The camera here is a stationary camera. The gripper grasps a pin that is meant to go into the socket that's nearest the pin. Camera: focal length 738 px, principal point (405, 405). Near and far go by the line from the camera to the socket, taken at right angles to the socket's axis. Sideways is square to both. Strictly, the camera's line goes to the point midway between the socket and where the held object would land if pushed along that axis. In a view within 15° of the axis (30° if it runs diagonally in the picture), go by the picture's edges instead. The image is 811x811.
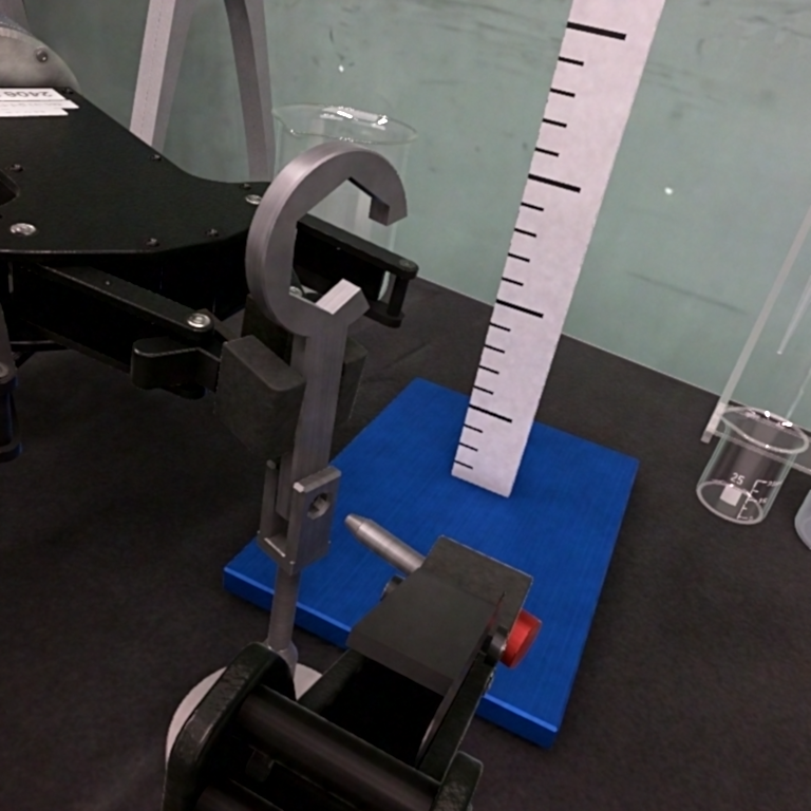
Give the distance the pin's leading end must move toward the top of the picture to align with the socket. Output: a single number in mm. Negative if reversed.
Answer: -1.5

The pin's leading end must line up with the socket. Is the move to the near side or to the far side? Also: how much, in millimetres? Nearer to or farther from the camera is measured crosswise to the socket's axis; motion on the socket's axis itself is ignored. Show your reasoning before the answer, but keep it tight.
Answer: Leading end at (347, 518), socket at (319, 504)
Gap along the axis ≈ 11.2 mm
Pushed straight in, it lands at (312, 489)
Its miss has a component of 15.4 px to the near side
Scale that way ≈ 2.37 px/mm
Offset = 15.4 / 2.37 = 6.5 mm
Answer: 6.5 mm to the far side

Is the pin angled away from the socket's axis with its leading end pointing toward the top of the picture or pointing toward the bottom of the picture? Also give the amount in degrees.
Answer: 4° down

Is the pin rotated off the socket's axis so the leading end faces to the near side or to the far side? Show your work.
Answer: If it were straight, the pin would be seen about 62° from end-on
It's seen about 66° from end-on
Its rear end leans 66 - 62 = 4° to the far side, so its leading end points to the near side
Answer: near side
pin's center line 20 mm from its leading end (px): (424, 572)
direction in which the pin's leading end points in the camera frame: [-0.78, -0.46, 0.43]
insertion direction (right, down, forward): [-0.72, -0.49, 0.50]
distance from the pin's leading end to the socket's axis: 6.7 mm
